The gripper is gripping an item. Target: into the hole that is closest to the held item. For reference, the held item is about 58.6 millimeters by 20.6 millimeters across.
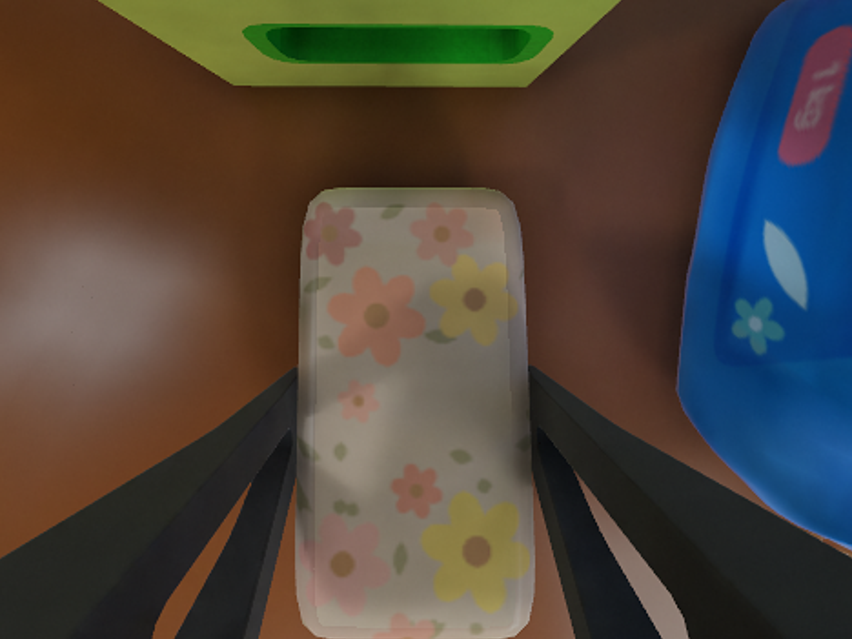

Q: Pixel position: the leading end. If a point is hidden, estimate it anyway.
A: [410, 189]

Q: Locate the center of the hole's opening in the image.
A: [399, 46]

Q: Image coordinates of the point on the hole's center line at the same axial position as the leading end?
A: [399, 188]

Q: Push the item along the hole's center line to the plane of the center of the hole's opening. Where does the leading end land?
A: [410, 68]

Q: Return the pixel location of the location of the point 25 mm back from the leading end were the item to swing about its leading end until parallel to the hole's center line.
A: [410, 278]

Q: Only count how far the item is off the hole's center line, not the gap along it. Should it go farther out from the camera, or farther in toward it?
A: Farther in toward the camera, 16 mm.

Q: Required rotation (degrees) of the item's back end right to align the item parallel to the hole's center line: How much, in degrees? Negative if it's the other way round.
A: -1

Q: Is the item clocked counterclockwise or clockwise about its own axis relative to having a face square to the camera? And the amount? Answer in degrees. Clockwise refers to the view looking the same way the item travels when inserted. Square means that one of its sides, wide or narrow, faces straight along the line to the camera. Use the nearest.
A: 0°

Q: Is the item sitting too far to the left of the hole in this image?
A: No

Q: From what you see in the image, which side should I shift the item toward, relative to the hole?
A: The left

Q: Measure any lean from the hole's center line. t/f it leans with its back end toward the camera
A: true

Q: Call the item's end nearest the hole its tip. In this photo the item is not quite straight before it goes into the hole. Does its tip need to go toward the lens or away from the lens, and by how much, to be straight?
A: Toward the lens, 7°
